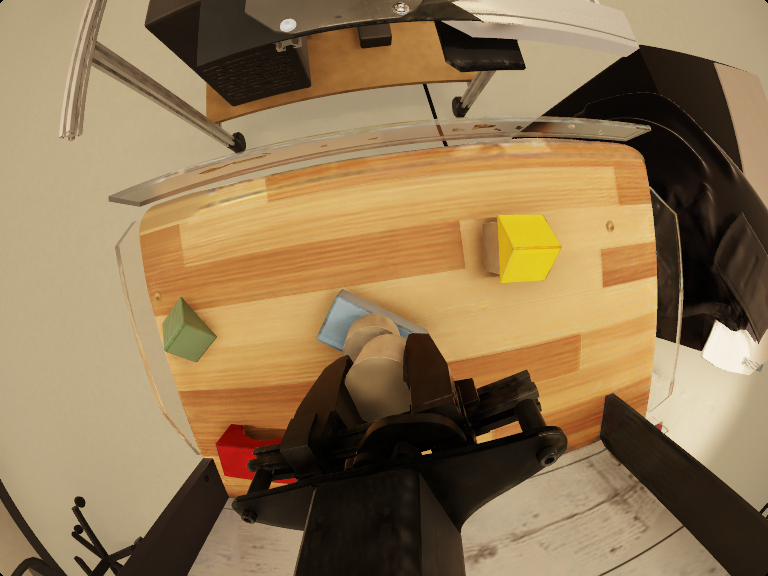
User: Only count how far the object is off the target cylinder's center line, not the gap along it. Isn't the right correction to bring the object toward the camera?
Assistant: Yes
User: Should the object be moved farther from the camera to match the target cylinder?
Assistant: No
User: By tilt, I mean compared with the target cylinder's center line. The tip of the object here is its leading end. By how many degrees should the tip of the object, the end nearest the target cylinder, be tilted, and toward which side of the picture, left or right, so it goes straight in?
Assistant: 9° to the left
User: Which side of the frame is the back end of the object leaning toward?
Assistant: Left
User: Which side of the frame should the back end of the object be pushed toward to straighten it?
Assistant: Right
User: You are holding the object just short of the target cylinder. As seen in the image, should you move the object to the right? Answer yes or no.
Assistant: No
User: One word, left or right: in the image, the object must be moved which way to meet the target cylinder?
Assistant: left
